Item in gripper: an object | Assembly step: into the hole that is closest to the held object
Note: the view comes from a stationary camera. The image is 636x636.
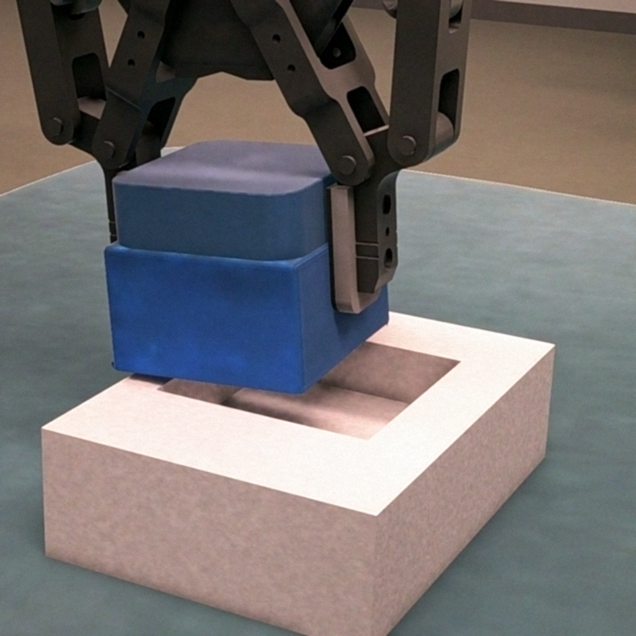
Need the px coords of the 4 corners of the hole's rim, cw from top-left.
(155, 389), (268, 320), (462, 361), (367, 440)
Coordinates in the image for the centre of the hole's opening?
(313, 375)
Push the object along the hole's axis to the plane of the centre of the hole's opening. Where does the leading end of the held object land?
(254, 361)
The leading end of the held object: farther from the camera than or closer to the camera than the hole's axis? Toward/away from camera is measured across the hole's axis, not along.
Farther
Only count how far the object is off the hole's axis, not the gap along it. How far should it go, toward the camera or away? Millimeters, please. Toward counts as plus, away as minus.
+10.0 mm
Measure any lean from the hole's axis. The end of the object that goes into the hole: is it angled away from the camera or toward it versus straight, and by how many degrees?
Toward the camera, 2°
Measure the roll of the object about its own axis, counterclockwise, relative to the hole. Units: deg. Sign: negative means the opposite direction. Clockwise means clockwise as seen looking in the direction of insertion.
1
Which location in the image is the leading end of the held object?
(254, 346)
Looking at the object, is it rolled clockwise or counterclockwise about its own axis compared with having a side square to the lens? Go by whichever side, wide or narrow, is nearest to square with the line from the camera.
Clockwise
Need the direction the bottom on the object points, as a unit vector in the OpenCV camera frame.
[0.05, 0.95, 0.32]
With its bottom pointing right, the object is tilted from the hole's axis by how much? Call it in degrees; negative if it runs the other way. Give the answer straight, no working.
4
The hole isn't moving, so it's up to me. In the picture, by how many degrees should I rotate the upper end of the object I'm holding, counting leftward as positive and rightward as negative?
-4°
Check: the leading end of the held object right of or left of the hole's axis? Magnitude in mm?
18.0 mm left
